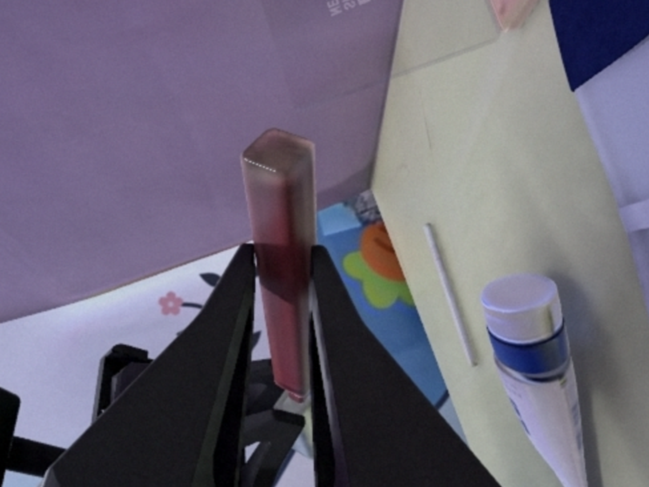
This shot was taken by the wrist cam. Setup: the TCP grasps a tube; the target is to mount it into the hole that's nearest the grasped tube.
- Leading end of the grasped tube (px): (299, 393)
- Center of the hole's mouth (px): (293, 404)
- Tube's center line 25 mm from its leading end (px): (295, 355)
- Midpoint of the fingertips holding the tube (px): (282, 260)
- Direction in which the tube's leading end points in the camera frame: [0.10, 0.65, 0.75]
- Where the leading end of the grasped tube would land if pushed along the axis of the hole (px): (306, 413)
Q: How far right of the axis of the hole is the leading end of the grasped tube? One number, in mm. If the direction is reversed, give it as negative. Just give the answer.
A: 3
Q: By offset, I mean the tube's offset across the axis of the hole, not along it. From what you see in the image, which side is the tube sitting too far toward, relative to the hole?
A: The right
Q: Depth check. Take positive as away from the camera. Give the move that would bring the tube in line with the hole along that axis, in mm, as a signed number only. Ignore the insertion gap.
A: +5
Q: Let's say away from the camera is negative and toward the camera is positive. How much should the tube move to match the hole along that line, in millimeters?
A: -5 mm
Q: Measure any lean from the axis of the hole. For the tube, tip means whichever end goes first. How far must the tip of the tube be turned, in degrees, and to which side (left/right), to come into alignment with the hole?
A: 7 degrees, right
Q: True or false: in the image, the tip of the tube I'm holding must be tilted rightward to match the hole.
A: True
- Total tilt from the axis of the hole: 7°
